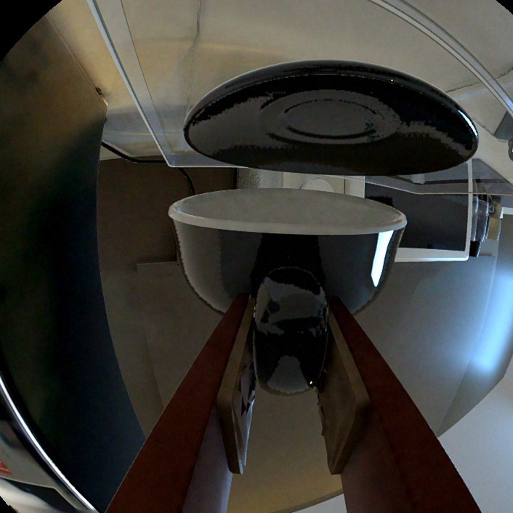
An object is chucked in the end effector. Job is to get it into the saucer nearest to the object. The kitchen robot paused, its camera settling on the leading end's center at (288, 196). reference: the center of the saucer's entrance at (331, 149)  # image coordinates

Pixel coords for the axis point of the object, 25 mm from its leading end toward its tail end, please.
(286, 247)
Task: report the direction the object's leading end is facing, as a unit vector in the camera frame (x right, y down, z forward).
[0.03, -0.90, -0.43]
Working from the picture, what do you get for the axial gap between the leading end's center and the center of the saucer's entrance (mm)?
29.8
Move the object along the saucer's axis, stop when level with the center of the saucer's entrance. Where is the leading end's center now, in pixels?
(289, 135)
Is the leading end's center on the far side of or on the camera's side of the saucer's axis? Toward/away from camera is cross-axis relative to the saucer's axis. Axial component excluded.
Camera's side
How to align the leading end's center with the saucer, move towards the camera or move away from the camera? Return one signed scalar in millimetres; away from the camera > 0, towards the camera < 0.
20.3
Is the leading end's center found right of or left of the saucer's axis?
Left
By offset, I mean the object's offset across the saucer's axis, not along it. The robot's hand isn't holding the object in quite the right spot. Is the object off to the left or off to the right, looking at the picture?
It's off to the left.
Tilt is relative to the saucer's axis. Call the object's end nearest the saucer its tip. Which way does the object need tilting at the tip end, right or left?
Left
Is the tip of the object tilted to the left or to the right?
The tip is tilted to the right.
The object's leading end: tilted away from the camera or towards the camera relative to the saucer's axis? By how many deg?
12.0° towards
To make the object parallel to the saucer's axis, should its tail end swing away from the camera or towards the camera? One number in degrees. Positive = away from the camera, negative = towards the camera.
-12.0
